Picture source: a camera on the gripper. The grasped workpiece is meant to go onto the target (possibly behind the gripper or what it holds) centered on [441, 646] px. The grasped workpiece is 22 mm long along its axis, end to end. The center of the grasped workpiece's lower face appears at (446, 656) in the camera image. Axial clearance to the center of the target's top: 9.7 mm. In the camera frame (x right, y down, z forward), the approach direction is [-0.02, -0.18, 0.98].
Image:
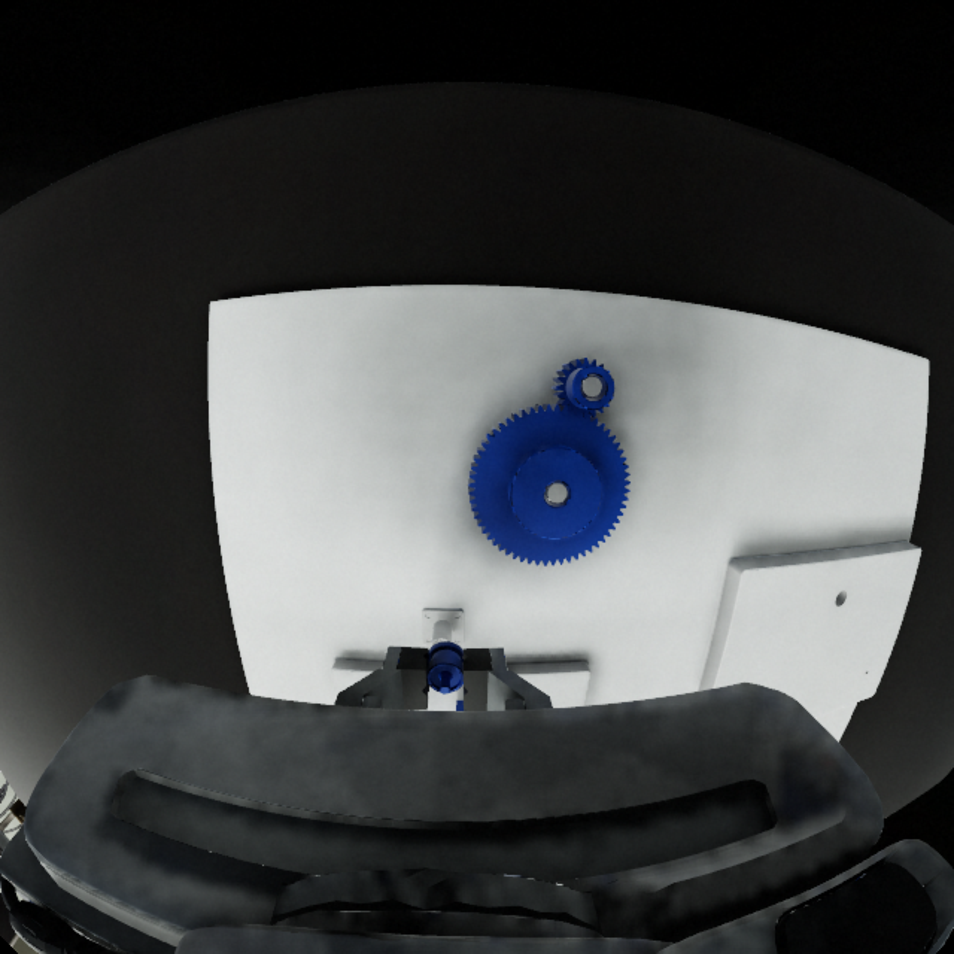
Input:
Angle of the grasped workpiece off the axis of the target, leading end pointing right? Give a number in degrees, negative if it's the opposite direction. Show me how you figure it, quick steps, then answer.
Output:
Leading end at (446, 656)
20 mm back along its center line: (445, 686)
If it were straight, that would be at (444, 688)
The difference has a component of 0.8 px right
At about 2.95 px/mm, that's 0.8 / 2.95 = 0.3 mm
Its tail end leans asin(0.3 / 20) = 1° that way, so its leading end points left
Final answer: -1

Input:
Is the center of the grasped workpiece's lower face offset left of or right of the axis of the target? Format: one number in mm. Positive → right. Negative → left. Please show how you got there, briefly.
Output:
Leading end at (446, 656), target at (441, 646)
Gap along the axis ≈ 9.7 mm
Pushed straight on, it lands at (447, 643)
Its miss has a component of 5.9 px right
Scale that way ≈ 2.52 px/mm
Offset = 5.9 / 2.52 = 2.3 mm
Final answer: +2.3

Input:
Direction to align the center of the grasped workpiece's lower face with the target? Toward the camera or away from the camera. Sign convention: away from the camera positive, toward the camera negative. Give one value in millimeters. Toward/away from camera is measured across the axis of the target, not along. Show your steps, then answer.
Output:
Leading end at (446, 656), target at (441, 646)
Gap along the axis ≈ 9.7 mm
Pushed straight on, it lands at (447, 643)
Its miss has a component of 3.4 px toward the camera
Scale that way ≈ 2.09 px/mm
Offset = 3.4 / 2.09 = 1.6 mm
Final answer: +1.6

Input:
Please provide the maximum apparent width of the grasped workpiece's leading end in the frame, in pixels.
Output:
39 px

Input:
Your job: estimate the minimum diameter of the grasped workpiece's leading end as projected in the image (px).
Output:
32 px

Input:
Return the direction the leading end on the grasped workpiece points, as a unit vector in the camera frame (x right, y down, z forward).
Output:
[-0.04, -0.16, 0.99]
